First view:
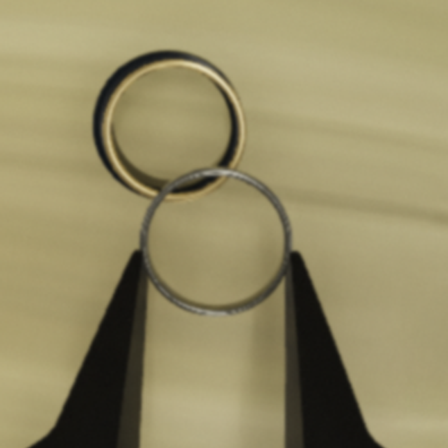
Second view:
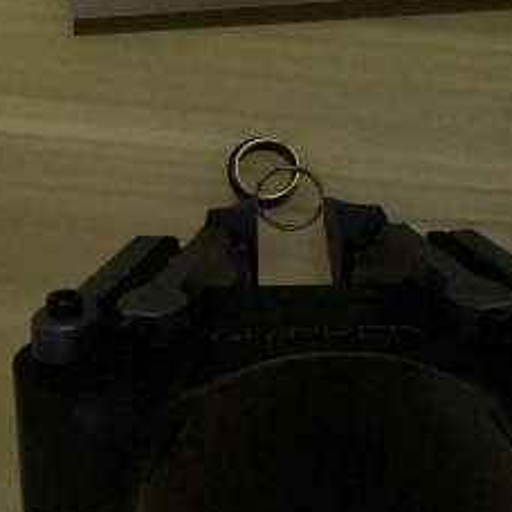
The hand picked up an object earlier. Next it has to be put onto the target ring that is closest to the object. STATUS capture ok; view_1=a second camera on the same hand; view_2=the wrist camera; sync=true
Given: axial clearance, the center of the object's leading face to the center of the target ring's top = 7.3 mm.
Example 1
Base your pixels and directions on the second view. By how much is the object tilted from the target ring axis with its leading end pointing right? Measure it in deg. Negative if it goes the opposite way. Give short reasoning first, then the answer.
Leading end at [289, 199]
10 mm back along its center line: [290, 184]
If it were straight, that would be at [289, 186]
The difference has a component of 0.3 px right
At about 3.43 px/mm, that's 0.3 / 3.43 = 0.1 mm
Its back end leans asin(0.1 / 10) = 1° that way, so its leading end points left
Final answer: -1
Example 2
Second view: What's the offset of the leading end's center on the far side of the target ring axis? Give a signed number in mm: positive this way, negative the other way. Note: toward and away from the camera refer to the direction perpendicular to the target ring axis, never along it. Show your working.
Leading end at [289, 199], target ring at [267, 166]
Gap along the axis ≈ 7.3 mm
Pushed straight on, it lands at [288, 208]
Its miss has a component of 41.4 px to the near side
Scale that way ≈ 2.95 px/mm
Offset = 41.4 / 2.95 = 14.0 mm
Final answer: -14.0
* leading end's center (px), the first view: [216, 240]
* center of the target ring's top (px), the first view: [173, 132]
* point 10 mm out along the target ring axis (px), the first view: [166, 141]
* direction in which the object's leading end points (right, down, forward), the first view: [0.06, -0.21, 0.98]
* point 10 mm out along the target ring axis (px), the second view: [266, 153]
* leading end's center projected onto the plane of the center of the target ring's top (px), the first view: [217, 226]
